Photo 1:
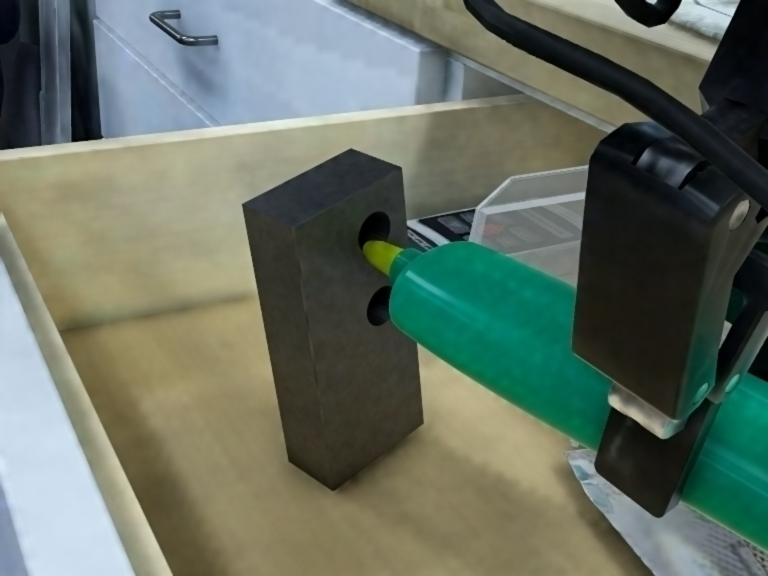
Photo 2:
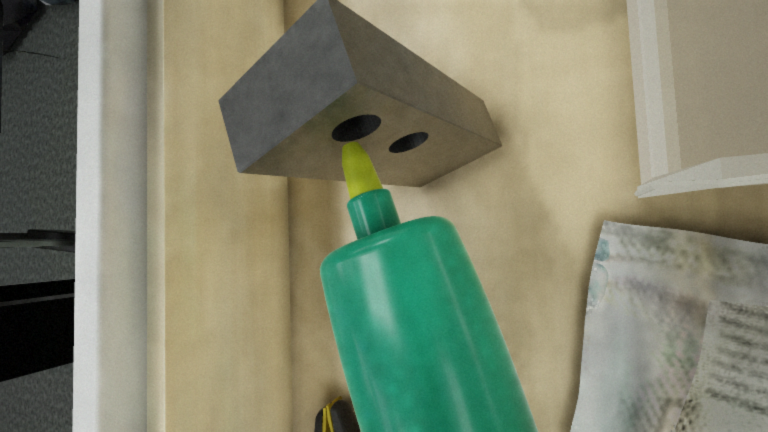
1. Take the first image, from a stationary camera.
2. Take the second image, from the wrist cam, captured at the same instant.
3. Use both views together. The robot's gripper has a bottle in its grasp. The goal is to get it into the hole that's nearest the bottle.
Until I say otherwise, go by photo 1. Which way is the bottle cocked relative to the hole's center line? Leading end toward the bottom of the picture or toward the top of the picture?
Up

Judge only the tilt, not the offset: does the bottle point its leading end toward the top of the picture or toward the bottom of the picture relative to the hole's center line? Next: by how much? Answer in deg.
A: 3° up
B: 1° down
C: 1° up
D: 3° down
A

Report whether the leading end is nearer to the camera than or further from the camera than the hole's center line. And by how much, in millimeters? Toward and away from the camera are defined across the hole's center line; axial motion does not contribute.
2.5 mm nearer

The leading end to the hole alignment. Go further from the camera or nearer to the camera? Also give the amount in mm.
2.5 mm further

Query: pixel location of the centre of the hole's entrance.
(374,232)

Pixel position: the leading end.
(367,247)

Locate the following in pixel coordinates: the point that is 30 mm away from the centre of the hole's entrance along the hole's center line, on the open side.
(441,261)

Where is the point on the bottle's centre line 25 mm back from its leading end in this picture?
(421,276)

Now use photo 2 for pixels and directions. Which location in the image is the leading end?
(350,144)

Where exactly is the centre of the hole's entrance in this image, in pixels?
(356,128)

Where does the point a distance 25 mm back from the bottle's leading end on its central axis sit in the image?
(376,222)

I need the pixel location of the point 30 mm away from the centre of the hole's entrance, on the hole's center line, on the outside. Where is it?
(389,225)

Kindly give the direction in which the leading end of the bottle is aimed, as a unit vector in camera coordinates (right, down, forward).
[-0.32, -0.94, 0.14]

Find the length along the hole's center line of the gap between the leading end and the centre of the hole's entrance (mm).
2.0

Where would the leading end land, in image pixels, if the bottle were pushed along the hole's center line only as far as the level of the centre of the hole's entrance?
(348,139)

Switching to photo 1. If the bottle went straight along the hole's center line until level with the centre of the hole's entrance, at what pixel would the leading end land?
(363,245)

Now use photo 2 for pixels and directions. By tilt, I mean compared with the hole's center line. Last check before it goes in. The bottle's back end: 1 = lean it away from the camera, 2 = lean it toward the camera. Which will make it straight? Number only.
2

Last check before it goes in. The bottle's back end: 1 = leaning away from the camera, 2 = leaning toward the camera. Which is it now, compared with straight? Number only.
1
